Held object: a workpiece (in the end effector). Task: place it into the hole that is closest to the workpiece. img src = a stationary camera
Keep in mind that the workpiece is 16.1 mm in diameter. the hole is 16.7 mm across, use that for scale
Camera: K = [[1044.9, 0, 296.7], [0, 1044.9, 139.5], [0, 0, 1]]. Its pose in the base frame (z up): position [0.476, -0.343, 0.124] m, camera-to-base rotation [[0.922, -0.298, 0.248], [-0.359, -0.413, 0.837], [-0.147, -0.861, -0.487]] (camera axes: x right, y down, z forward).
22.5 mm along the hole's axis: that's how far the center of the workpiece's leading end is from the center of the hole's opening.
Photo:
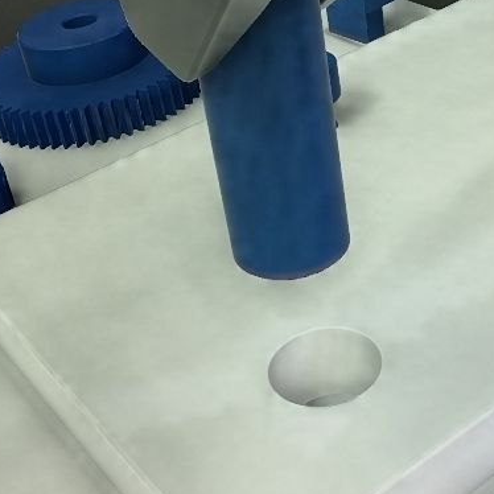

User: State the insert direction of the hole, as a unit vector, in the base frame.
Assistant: [0.00, 0.00, -1.00]
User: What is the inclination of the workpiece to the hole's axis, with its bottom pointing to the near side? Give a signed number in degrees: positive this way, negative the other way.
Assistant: +1
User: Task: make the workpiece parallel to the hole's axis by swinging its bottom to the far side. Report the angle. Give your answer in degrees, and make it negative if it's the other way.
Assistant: +1
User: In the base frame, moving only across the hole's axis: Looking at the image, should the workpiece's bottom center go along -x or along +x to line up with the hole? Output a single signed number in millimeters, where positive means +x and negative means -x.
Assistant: +1.8
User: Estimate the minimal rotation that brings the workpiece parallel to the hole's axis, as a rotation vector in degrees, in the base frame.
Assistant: [1, -1, 0]
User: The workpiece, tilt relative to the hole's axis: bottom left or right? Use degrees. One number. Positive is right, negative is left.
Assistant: -1
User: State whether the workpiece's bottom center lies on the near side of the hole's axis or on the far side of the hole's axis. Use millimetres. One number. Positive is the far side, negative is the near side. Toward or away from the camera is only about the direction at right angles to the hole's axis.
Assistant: -1.1
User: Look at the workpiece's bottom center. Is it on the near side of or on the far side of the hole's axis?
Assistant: near side
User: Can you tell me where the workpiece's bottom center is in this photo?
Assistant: (291, 247)
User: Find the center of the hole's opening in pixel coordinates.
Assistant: (324, 364)
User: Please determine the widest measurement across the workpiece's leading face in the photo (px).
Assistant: 118 px
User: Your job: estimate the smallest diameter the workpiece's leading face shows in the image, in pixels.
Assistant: 66 px
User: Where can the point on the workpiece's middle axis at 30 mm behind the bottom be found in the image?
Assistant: (259, 45)
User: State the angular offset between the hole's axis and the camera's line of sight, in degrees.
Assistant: 49 deg
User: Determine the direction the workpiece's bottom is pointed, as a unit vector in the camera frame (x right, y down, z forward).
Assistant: [0.13, 0.87, 0.47]
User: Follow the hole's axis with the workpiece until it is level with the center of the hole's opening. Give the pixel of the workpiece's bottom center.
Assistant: (314, 371)
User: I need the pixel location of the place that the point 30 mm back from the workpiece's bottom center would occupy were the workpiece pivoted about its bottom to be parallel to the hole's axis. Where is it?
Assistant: (255, 47)
